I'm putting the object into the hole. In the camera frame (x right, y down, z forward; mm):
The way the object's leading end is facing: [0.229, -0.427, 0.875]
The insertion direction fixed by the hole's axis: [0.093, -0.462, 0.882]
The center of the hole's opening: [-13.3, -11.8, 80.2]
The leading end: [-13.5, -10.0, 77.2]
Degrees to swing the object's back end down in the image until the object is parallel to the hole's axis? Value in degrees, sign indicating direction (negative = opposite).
2
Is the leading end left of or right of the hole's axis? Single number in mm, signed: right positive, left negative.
0
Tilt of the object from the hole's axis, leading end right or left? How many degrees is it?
Right, 8 degrees
